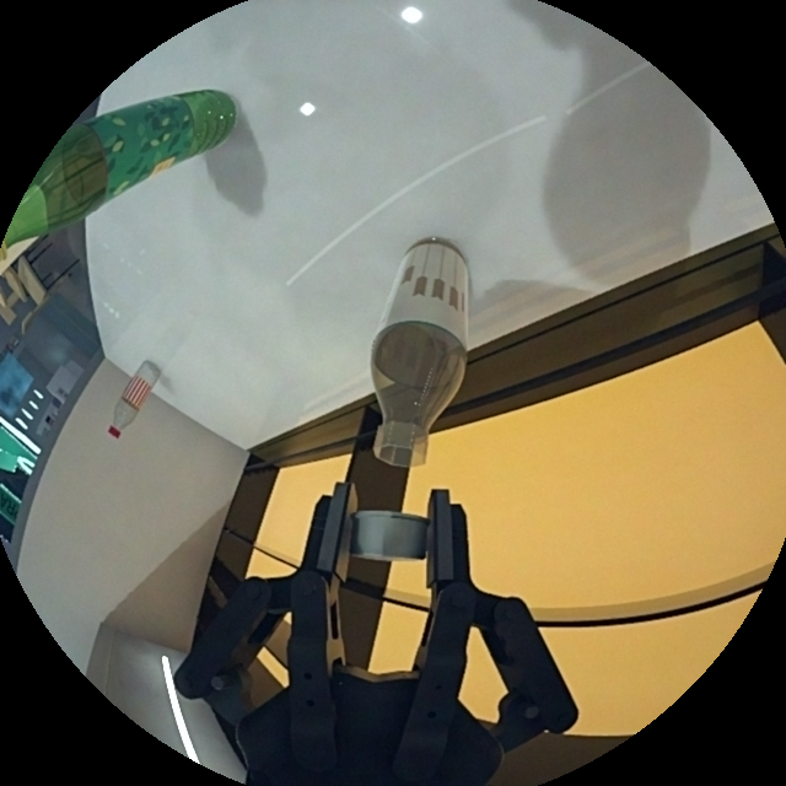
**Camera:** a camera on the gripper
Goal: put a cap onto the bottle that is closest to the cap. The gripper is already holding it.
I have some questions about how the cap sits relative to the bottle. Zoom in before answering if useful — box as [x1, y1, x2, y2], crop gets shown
[300, 400, 520, 620]
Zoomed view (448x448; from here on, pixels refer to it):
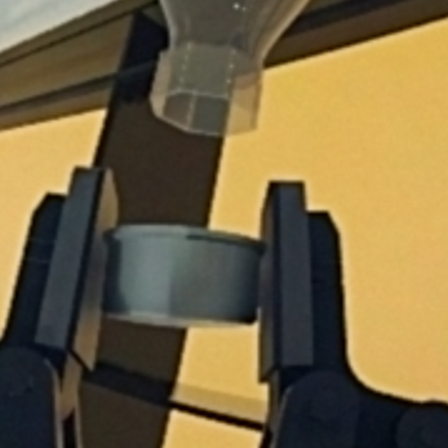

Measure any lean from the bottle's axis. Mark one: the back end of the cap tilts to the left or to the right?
right

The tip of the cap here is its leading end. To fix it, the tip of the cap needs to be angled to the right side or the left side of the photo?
It needs to be angled to the right side.

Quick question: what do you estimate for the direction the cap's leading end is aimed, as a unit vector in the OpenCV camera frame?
[0.07, -0.80, 0.59]

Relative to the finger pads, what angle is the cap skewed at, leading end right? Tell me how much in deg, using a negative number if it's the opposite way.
0

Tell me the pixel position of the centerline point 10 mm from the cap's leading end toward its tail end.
(180, 292)

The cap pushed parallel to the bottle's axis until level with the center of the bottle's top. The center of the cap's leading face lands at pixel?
(212, 101)

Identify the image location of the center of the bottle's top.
(204, 114)

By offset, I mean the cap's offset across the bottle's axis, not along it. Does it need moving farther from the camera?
Yes.

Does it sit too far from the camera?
No.

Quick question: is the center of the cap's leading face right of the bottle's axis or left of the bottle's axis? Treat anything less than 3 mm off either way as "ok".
ok

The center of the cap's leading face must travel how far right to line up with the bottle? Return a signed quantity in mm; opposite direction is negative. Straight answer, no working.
-1.3

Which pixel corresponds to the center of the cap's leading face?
(184, 244)

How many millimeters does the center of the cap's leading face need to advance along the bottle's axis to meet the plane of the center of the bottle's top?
32.1 mm

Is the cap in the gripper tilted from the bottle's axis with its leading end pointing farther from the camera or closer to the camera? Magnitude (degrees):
1° farther
